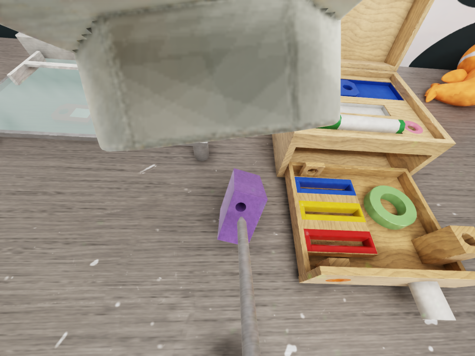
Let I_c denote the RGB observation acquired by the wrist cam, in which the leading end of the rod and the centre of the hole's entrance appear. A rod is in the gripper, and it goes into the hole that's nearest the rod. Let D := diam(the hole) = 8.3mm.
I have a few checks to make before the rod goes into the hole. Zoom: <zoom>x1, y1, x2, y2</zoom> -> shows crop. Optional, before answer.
<zoom>190, 170, 290, 270</zoom>
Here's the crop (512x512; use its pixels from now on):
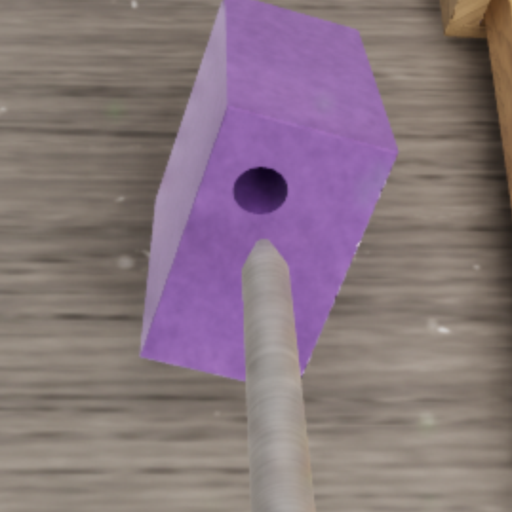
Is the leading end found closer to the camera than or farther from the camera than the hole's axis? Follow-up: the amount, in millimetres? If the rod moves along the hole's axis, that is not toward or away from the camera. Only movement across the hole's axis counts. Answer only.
closer, 3 mm
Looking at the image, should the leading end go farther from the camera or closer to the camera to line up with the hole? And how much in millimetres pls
farther, 3 mm
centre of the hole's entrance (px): x=260, y=190
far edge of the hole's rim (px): x=262, y=214
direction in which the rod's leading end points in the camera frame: [-0.03, -0.40, 0.92]
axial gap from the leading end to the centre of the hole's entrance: 19 mm
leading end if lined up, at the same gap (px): x=266, y=265
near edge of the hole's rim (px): x=258, y=167
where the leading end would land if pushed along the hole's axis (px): x=258, y=171
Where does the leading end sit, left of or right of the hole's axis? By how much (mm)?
0 mm
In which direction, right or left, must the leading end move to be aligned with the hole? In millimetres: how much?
0 mm
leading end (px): x=263, y=244
